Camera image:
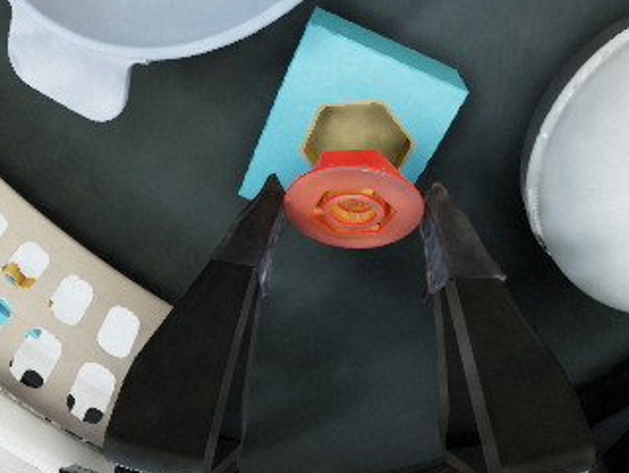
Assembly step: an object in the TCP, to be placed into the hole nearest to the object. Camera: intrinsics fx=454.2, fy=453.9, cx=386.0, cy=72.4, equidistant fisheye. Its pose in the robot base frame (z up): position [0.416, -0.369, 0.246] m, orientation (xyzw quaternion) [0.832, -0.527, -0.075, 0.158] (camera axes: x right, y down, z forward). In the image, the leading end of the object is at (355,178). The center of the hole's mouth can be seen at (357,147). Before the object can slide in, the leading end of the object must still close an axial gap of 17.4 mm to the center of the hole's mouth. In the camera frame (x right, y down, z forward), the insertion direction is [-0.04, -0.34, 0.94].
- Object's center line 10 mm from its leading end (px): (353,207)
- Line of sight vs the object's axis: 50 degrees
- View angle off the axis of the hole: 30 degrees
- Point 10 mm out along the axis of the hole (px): (356,164)
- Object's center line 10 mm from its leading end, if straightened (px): (354,199)
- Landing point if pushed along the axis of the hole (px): (356,148)
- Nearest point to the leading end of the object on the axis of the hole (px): (356,178)
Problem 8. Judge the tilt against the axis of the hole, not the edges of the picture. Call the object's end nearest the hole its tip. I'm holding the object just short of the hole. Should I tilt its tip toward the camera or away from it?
Away from the camera.
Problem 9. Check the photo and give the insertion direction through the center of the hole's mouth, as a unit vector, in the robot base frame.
[0.00, 0.00, -1.00]
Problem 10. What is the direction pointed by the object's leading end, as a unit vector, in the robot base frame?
[0.27, 0.10, -0.96]
